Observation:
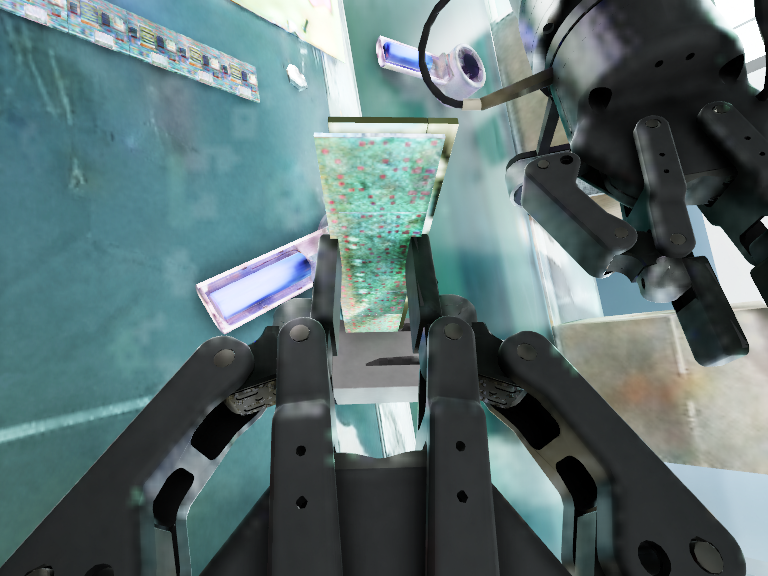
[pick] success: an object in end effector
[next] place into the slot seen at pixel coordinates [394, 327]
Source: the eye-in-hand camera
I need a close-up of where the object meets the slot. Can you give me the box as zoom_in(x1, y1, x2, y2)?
zoom_in(300, 200, 470, 370)
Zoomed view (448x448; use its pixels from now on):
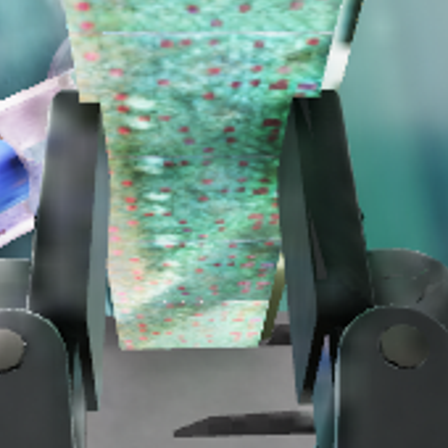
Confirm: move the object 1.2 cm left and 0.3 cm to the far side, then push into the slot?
Not yet. That move goes the wrong way. Shift the object 1.2 cm right and 0.3 cm to the far side. Then push it straight in.
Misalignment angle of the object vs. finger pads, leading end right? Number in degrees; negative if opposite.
-0.1
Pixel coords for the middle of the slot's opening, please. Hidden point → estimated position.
[248, 335]
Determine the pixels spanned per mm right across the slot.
4.4
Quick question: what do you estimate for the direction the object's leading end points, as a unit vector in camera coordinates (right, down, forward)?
[-0.04, 0.43, 0.90]
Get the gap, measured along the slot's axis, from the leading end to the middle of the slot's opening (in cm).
0.0
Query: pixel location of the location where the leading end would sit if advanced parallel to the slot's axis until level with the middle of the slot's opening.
[195, 340]
